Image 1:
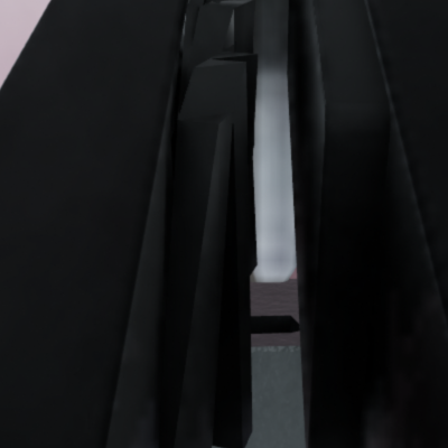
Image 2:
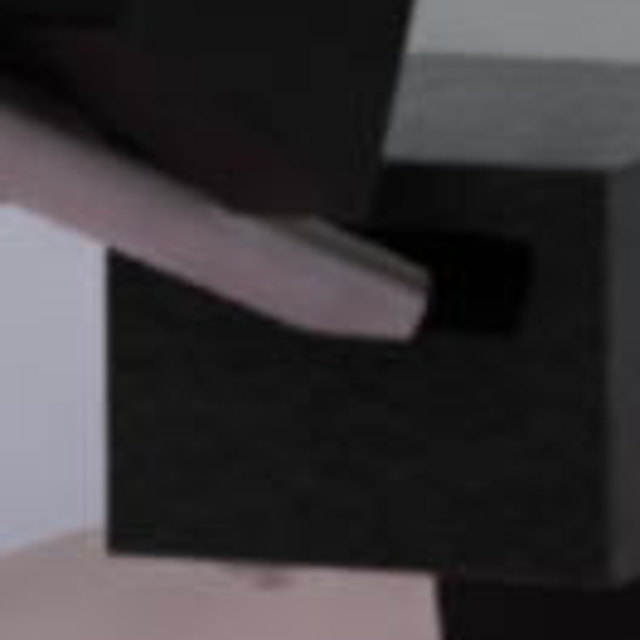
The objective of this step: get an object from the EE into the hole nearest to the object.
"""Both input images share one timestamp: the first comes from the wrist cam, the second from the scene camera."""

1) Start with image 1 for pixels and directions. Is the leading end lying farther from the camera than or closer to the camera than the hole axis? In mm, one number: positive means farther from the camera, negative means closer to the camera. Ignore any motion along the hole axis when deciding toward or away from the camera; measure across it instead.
0
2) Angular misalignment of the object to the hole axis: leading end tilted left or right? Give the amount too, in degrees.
1 degree left
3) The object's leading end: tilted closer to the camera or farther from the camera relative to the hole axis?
farther
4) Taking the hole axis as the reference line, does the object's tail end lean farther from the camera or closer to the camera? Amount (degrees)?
17 degrees closer
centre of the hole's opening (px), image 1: (262, 324)
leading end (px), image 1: (266, 273)
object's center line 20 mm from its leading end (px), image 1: (268, 133)
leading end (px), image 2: (373, 303)
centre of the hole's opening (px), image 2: (441, 281)
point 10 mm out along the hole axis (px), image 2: (355, 309)
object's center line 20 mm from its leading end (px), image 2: (199, 226)
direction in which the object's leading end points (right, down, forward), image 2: [0.40, 0.15, 0.90]
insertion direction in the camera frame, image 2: [0.41, -0.15, 0.90]
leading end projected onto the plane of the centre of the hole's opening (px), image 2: (428, 285)
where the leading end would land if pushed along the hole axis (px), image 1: (267, 323)
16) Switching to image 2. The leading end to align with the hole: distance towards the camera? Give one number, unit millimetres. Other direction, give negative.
1
